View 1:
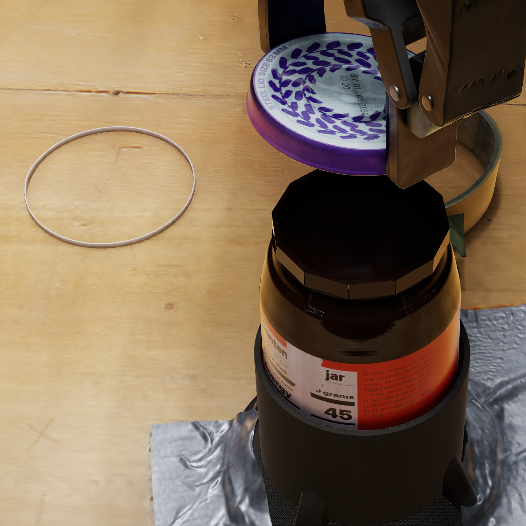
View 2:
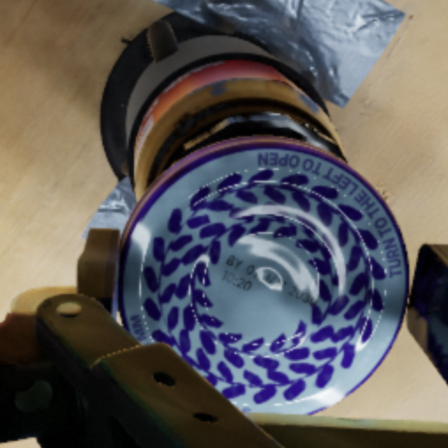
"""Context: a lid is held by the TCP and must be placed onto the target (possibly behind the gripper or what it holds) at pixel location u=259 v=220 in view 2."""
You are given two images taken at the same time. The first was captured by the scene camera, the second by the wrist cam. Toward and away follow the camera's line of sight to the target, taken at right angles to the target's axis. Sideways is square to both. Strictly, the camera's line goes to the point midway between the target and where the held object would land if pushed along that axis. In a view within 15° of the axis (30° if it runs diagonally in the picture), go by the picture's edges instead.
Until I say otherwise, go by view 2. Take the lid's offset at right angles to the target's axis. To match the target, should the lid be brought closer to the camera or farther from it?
Farther
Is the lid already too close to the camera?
Yes
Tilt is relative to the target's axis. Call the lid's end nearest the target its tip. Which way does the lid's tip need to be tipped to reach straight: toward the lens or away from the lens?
Toward the lens, by 8°.
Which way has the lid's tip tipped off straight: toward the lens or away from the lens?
Away from the lens, by 8°.
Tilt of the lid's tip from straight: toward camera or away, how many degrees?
Away, 8°
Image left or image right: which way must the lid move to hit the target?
Image right
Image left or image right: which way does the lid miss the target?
Image left
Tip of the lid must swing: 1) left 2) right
2
